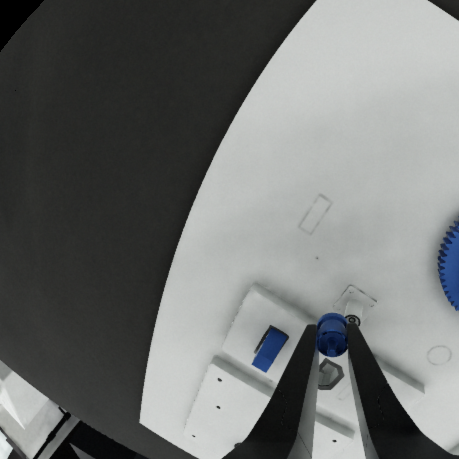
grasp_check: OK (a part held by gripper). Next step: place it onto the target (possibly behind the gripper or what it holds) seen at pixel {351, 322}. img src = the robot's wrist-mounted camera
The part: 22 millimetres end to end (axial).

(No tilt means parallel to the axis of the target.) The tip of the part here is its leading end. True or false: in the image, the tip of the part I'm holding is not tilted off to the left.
False
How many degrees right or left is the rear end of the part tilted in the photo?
7° right.
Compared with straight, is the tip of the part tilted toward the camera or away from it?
The tip is tilted 6° away from the camera.
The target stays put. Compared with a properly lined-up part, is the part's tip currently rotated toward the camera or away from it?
The tip is rotated 6° away from the camera.
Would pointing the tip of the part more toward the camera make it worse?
No
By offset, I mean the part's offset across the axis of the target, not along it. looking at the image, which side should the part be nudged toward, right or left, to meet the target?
right
